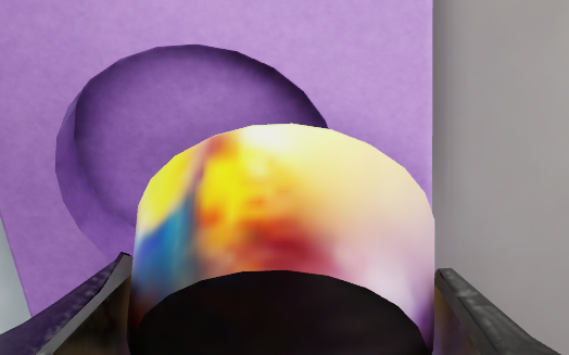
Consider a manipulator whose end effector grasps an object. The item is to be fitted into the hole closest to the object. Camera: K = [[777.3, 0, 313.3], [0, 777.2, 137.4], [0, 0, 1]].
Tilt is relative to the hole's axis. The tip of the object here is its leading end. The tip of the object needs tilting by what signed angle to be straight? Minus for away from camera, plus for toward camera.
-13°
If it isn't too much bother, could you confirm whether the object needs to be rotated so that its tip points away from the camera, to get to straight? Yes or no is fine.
Yes
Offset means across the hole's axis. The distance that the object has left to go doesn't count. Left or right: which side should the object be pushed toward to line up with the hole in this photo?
left
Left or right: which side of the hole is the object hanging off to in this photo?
right
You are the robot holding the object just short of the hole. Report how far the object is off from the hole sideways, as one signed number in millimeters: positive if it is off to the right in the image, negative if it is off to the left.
+18.7 mm
